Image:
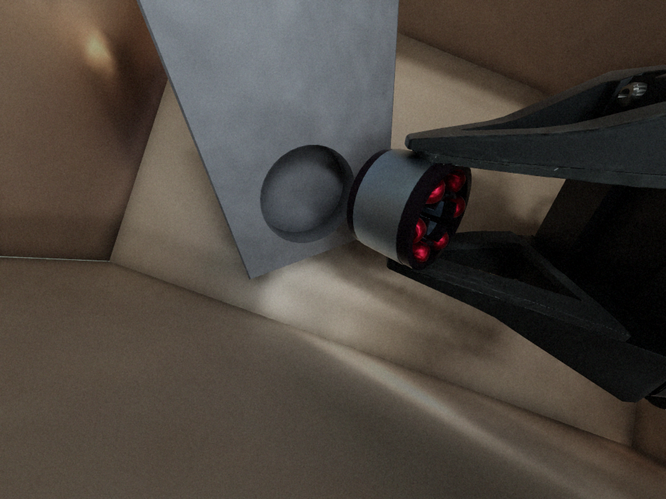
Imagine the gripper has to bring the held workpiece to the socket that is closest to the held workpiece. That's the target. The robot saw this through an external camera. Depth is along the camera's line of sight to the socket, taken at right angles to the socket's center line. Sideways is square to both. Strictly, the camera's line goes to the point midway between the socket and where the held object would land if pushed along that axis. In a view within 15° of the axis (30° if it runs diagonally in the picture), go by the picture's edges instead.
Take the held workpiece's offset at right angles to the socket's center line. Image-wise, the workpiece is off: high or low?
High
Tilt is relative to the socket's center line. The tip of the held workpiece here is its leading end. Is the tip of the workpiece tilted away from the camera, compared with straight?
No
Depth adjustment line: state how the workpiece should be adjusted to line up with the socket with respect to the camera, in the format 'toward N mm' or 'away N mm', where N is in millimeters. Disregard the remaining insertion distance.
toward 14.4 mm
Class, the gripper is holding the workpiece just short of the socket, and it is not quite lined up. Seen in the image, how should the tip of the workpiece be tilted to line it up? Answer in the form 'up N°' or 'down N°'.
up 11°
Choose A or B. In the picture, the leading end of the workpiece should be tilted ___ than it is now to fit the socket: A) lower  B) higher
B
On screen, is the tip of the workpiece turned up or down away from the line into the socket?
down
